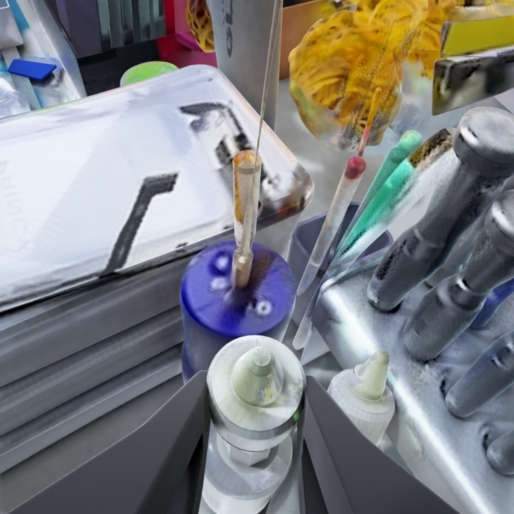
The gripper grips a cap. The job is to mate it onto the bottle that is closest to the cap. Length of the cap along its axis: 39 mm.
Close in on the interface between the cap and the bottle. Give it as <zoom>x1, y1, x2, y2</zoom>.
<zoom>140, 244, 410, 514</zoom>
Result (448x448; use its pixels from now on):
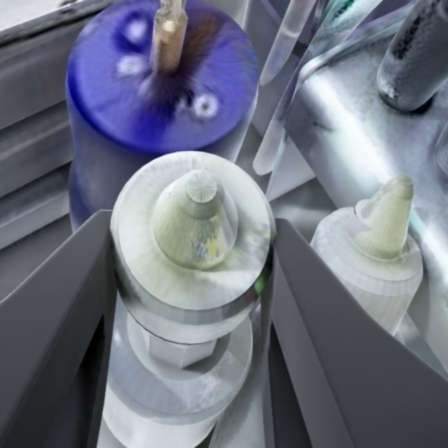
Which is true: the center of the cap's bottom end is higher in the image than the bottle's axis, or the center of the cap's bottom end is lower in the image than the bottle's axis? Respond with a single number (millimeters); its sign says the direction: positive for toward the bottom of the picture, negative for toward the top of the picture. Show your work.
Bottom at (186, 267), bottle at (183, 299)
Gap along the axis ≈ 33.1 mm
Pushed straight on, it lands at (178, 319)
Its miss has a component of 19.8 px toward the bottom of the picture
Scale that way ≈ 5.43 px/mm
Offset = 19.8 / 5.43 = 3.6 mm
So: 3.6
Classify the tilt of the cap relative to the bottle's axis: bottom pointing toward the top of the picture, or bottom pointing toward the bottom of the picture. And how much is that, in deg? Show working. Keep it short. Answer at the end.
Bottom at (186, 267)
30 mm back along its center line: (192, 207)
If it were straight, that would be at (199, 193)
The difference has a component of 13.8 px toward the bottom of the picture
At about 7.9 px/mm, that's 13.8 / 7.9 = 1.7 mm
Its top leans asin(1.7 / 30) = 3° that way, so its bottom points toward the top of the picture
So: up, 3°
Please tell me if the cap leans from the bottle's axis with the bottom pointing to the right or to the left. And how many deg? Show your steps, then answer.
Bottom at (186, 267)
30 mm back along its center line: (192, 207)
If it were straight, that would be at (199, 193)
The difference has a component of 6.4 px to the left
At about 8.24 px/mm, that's 6.4 / 8.24 = 0.8 mm
Its top leans asin(0.8 / 30) = 2° that way, so its bottom points to the right
So: right, 2°
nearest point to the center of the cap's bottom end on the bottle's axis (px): (193, 243)
